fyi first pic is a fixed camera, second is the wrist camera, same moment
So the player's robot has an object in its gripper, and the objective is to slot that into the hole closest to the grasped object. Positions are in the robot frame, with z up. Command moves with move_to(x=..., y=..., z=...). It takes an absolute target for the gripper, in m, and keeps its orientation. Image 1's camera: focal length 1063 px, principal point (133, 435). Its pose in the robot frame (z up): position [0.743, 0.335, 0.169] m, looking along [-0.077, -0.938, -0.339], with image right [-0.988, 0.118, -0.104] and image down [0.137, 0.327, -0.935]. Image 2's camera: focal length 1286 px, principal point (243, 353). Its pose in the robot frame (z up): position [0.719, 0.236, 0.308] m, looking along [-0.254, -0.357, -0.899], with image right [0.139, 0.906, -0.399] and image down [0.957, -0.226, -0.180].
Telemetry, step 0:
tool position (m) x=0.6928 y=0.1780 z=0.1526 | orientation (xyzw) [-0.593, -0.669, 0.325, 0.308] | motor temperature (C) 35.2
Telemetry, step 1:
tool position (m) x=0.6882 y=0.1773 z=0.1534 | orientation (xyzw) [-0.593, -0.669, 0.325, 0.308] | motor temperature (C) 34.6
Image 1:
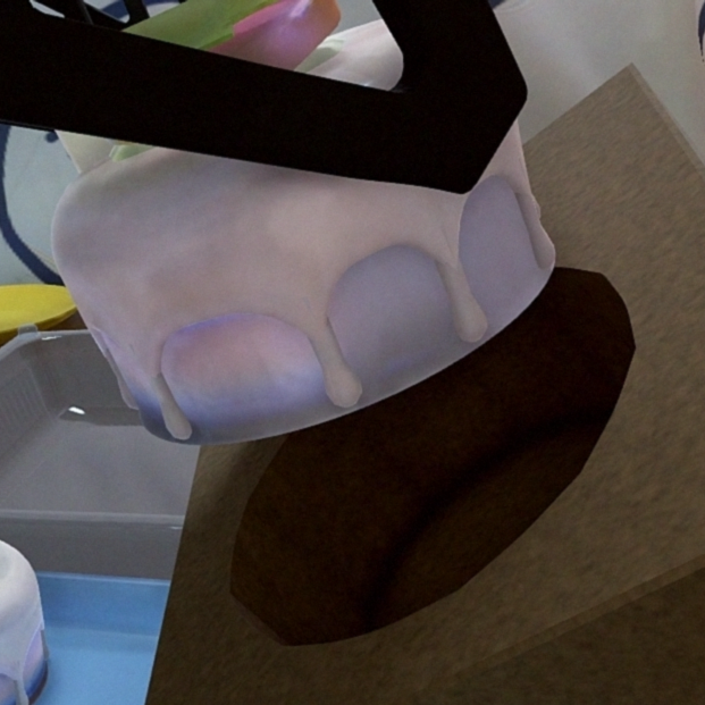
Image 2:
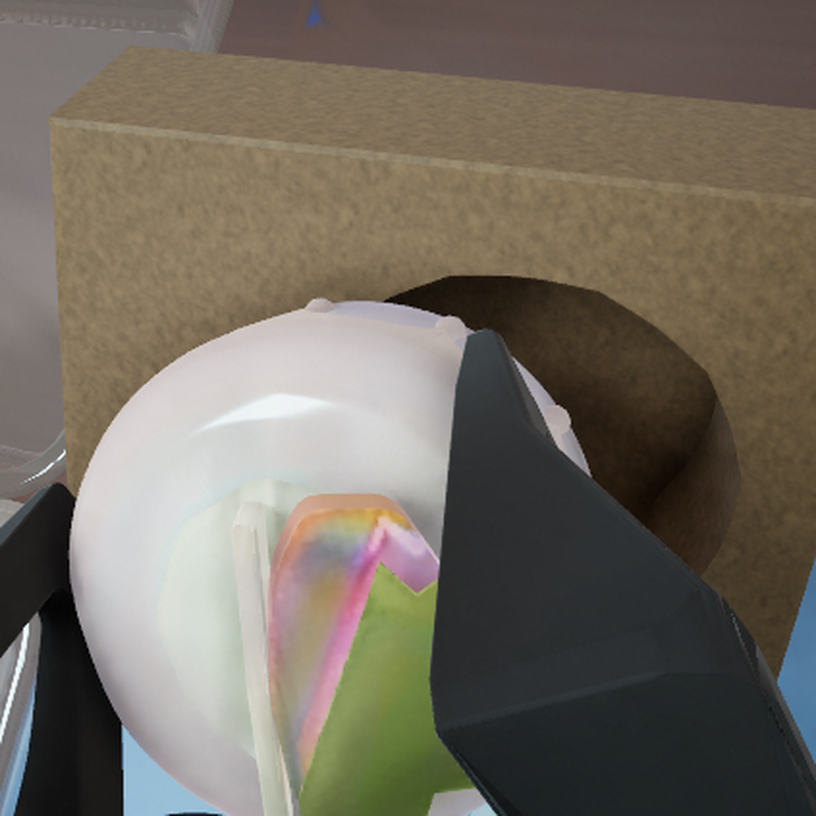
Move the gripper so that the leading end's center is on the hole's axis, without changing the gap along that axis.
move_to(x=0.6923, y=0.1948, z=0.1503)
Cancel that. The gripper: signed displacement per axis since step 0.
x=-0.0046 y=-0.0007 z=0.0008
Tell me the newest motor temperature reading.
34.6 C
